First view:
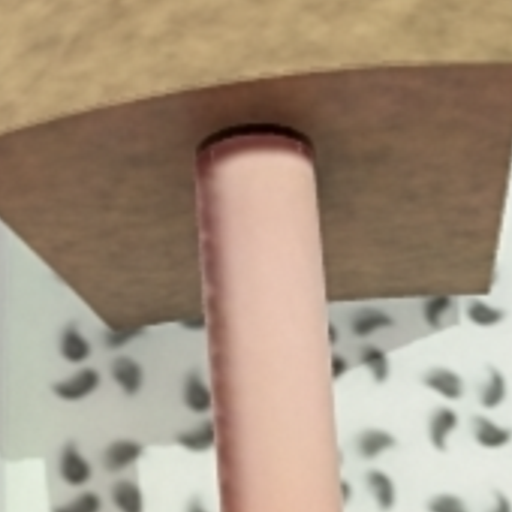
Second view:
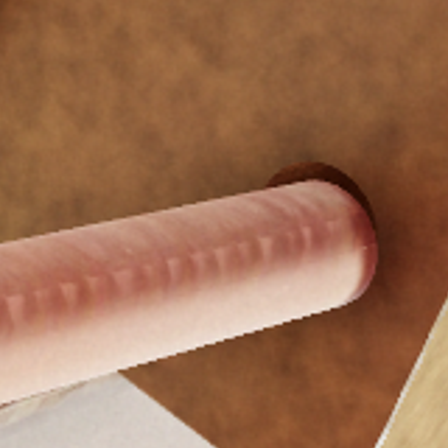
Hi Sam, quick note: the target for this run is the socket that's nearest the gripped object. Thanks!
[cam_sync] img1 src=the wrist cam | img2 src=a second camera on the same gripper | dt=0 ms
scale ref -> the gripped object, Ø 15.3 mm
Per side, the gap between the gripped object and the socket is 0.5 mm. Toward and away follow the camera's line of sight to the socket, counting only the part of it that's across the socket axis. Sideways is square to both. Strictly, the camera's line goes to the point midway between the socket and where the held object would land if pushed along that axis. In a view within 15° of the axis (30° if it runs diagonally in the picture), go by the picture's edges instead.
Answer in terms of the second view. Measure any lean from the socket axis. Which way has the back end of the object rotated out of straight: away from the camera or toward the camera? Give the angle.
Away from the camera, 3°
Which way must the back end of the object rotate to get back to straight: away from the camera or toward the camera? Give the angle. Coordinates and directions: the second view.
Toward the camera, 3°
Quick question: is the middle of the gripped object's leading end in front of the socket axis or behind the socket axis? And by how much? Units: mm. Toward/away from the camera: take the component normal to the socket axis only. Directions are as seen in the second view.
in front, 2 mm
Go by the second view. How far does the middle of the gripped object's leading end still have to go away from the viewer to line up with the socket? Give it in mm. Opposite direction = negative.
2
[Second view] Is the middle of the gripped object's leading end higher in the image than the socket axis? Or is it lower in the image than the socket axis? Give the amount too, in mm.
lower, 2 mm
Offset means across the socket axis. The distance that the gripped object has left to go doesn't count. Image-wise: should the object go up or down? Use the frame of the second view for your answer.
Up
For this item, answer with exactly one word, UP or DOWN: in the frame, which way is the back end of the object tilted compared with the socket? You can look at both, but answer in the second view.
UP
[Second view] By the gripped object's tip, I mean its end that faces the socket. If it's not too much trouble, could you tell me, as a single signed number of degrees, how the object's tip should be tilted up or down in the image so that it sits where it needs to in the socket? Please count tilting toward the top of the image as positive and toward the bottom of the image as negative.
+3°
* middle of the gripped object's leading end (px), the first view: (253,161)
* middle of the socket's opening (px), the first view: (254,154)
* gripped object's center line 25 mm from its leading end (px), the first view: (266,321)
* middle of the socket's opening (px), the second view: (315,226)
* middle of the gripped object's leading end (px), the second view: (321,243)
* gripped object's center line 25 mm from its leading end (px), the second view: (195,274)
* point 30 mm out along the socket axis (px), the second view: (181,273)
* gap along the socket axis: 3 mm
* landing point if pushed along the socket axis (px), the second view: (332,239)
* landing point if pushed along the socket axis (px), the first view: (252,145)
